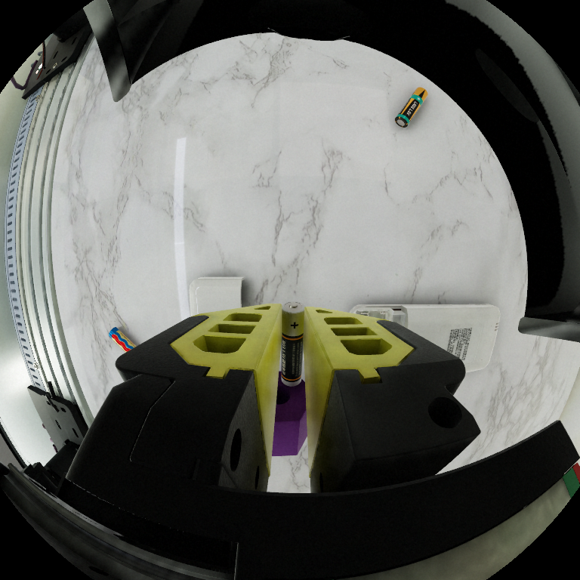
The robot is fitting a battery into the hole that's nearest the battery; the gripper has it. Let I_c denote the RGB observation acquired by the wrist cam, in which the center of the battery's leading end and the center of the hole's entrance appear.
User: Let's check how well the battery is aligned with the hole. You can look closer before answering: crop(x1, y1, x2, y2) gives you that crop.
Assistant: crop(220, 310, 350, 440)
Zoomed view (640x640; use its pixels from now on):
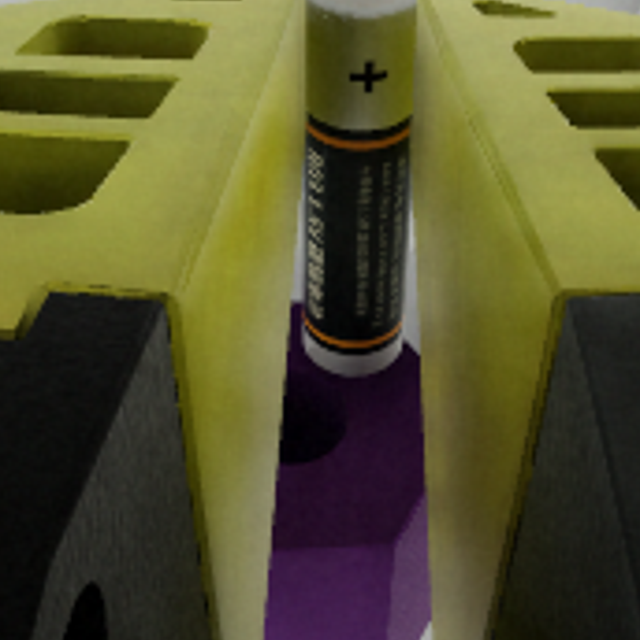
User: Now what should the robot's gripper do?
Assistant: Swing the battery's back end 5° toward the camera, pivoting on its leading end. Shift the battery 6.4 mm left and 8.6 mm toward the camera. Then guide it straight in.
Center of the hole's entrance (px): (290, 416)
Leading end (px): (352, 344)
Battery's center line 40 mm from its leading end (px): (361, 20)
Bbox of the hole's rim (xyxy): [232, 371, 348, 464]
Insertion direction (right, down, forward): [0.00, 0.85, 0.52]
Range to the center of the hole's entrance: 12.1 cm
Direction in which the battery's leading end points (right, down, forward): [-0.02, 0.90, 0.44]
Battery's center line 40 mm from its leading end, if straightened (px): (356, 45)
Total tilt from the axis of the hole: 5°
